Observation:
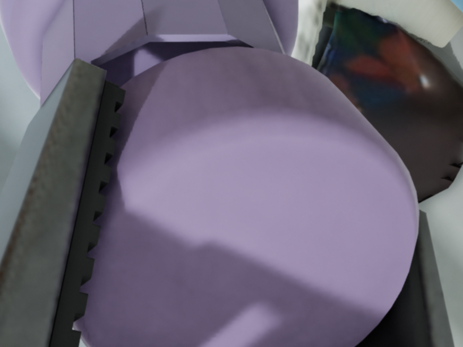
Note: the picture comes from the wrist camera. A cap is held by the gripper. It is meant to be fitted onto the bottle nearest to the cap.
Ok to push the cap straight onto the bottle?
Not yet. Tilt the cap's rear end 4 degrees to the left and 17 degrees further from the camera, pivoting on its leading end. Shift the cap 5.8 mm to the left and 5.3 mm nearer to the camera. Then push it straight on.
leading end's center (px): (220, 186)
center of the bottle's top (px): (178, 139)
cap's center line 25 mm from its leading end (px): (255, 278)
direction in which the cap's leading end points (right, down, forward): [-0.24, -0.50, 0.83]
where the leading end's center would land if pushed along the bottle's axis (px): (212, 152)
